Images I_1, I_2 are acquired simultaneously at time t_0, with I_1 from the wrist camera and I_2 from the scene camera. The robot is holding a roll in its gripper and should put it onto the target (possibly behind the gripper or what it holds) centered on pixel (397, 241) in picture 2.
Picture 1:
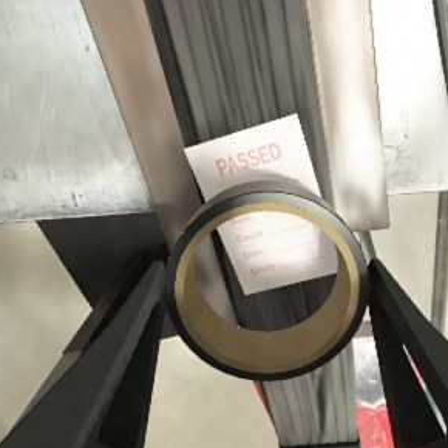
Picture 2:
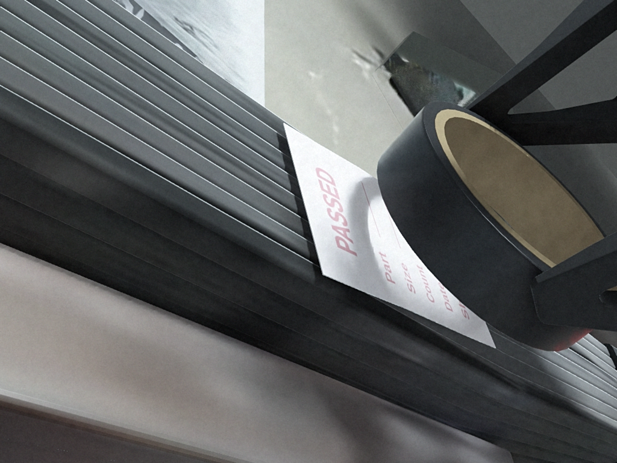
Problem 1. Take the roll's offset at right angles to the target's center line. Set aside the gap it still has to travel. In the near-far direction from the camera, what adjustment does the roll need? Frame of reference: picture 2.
Move it nearer the camera.

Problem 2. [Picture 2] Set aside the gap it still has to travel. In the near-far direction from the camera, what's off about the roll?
It's too far from the camera.

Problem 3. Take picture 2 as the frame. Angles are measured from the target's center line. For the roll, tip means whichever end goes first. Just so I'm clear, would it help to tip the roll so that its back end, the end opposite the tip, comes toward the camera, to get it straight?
No

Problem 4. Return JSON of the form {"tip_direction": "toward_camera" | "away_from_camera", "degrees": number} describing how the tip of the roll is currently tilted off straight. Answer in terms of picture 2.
{"tip_direction": "away_from_camera", "degrees": 4}

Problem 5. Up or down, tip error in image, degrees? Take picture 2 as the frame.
Down 10°

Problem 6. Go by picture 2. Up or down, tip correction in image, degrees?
Up 10°

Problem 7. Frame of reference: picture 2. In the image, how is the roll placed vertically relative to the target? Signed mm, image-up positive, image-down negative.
-14.2 mm

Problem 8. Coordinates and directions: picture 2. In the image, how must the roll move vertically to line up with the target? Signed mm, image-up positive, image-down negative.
+14.2 mm
